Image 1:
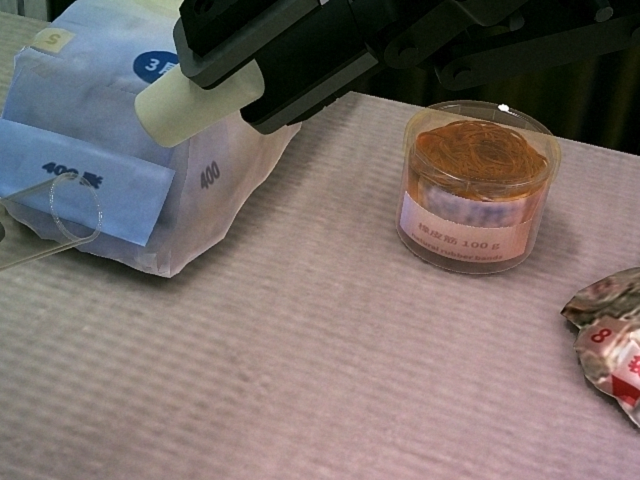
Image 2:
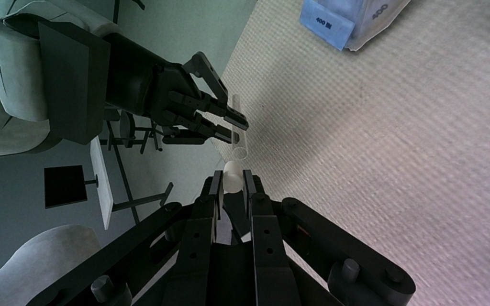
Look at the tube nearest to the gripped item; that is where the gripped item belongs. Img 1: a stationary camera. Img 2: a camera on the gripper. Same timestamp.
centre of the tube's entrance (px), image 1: (78, 207)
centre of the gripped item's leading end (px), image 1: (153, 122)
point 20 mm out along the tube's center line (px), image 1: (132, 187)
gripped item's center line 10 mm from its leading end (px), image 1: (182, 102)
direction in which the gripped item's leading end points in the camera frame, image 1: [-0.81, 0.46, 0.37]
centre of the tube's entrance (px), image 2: (240, 154)
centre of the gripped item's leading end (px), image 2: (232, 167)
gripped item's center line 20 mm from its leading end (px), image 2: (232, 178)
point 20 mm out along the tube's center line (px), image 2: (240, 165)
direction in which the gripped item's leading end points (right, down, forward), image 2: [-0.07, -0.41, 0.91]
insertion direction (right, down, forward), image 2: [-0.07, -0.62, 0.78]
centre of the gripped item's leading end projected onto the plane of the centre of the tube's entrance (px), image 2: (232, 147)
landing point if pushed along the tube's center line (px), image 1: (59, 160)
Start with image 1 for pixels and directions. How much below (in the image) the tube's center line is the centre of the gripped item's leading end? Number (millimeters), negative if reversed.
-14
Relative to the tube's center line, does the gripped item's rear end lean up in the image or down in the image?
up
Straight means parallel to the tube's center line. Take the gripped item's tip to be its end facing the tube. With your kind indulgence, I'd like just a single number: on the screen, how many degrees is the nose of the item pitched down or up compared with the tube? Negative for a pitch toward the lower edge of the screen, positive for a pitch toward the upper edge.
-11°
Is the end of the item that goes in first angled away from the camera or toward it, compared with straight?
toward
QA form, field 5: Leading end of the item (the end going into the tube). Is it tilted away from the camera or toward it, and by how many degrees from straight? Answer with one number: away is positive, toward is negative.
-9°
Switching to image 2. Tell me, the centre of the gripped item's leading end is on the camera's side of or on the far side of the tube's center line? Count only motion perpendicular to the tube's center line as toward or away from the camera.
camera's side
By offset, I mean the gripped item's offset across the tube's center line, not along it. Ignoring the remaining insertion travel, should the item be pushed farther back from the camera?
Yes.
